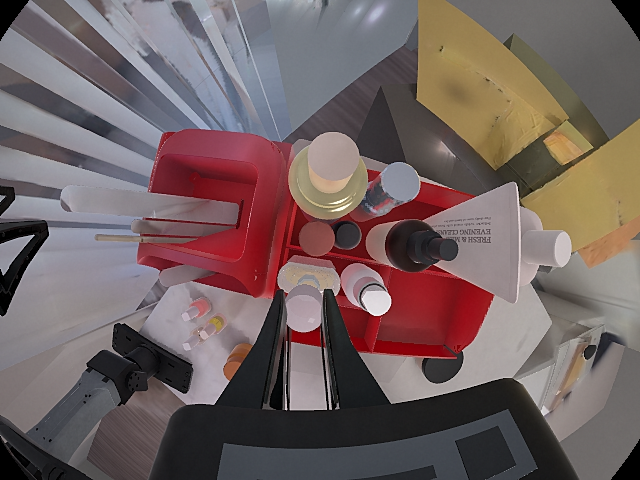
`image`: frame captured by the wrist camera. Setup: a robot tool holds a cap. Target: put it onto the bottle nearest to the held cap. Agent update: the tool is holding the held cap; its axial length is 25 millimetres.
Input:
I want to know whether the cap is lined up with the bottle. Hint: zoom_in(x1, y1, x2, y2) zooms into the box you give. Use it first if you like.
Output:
zoom_in(240, 260, 340, 360)
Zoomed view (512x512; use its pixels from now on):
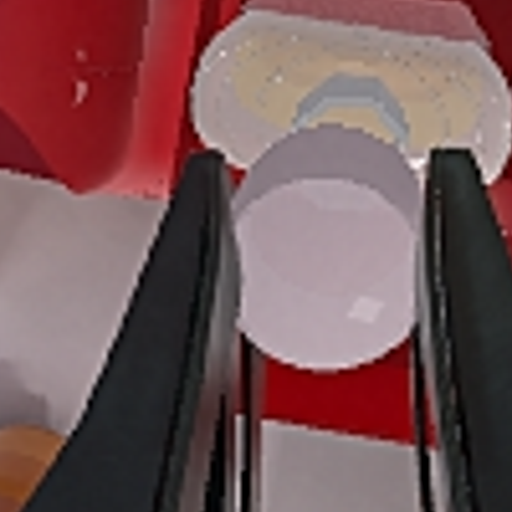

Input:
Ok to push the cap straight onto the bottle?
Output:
Not yet. Shift the cap 0.9 mm right. Then slide it straight on.

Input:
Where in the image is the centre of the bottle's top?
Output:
[347, 154]

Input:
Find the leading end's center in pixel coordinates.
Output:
[331, 217]

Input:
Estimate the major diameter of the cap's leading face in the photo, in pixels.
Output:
191

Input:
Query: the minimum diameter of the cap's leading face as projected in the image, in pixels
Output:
183

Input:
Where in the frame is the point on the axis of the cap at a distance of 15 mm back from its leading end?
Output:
[326, 253]

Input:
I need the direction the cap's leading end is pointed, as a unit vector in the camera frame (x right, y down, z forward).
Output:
[-0.02, 0.00, 1.00]

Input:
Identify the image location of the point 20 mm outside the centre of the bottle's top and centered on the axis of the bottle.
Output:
[342, 190]

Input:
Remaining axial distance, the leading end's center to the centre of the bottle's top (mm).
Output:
Hard to tell from nearly end-on: probably 18 to 37 mm. A look from the side would settle it.

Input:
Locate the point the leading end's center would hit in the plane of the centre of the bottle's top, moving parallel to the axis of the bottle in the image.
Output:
[340, 157]
